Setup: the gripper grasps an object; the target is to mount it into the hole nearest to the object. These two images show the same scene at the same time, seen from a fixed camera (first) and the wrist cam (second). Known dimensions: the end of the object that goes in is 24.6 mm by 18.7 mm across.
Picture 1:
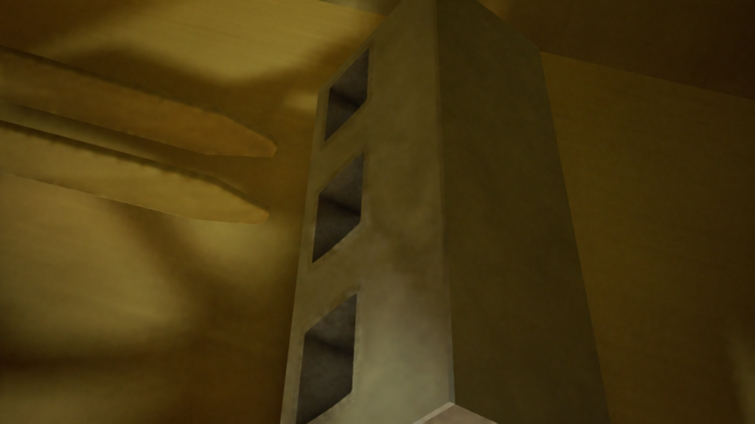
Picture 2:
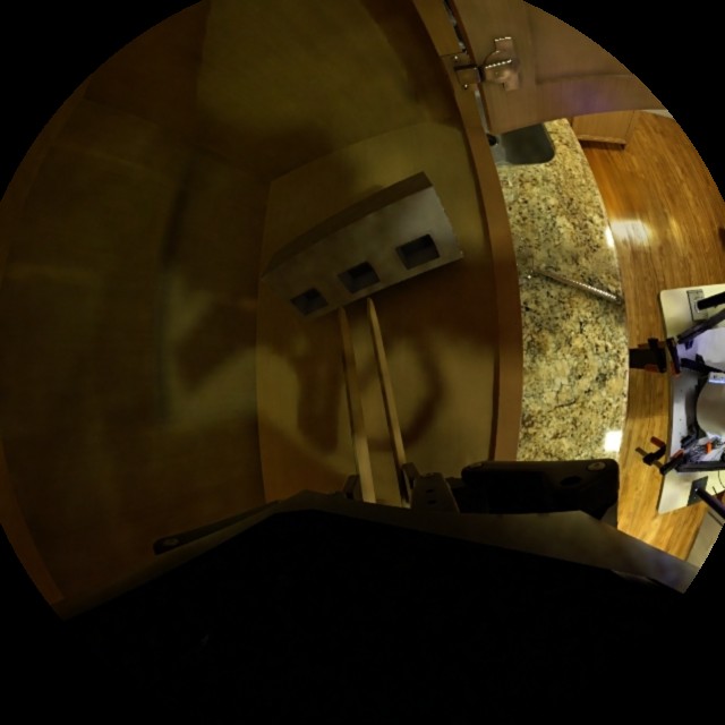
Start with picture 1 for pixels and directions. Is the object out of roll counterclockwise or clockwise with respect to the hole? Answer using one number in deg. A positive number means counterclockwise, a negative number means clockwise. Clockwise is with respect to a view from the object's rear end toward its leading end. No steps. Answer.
-9

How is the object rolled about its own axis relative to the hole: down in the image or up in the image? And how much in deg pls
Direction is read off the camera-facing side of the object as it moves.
Down, 9°

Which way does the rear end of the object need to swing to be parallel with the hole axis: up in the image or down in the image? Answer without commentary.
Up

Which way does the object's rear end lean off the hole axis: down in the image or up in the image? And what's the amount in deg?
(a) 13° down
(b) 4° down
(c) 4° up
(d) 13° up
a

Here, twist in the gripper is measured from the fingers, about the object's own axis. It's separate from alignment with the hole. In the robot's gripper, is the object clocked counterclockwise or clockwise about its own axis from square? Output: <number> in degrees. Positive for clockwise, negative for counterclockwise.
-14

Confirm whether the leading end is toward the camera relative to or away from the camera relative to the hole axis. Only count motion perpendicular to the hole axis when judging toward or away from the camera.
Away

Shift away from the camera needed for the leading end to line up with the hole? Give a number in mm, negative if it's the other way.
-13

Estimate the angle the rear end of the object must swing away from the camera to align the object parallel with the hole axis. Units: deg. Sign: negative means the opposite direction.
-7

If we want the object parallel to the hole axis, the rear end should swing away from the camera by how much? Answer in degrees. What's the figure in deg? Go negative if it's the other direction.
-7
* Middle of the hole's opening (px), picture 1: (338, 207)
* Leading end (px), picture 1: (271, 181)
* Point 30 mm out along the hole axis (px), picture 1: (239, 152)
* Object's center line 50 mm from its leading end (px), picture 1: (76, 129)
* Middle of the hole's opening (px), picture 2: (358, 278)
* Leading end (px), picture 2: (355, 304)
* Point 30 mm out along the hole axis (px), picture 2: (356, 304)
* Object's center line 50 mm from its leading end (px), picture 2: (365, 366)
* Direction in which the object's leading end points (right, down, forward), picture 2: [-0.14, -0.88, 0.45]
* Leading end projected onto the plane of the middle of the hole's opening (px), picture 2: (356, 292)
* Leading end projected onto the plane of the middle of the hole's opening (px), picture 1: (317, 206)

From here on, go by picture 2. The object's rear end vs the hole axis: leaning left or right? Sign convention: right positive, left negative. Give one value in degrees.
12

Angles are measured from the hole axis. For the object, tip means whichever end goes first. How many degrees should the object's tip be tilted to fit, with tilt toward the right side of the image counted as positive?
12°
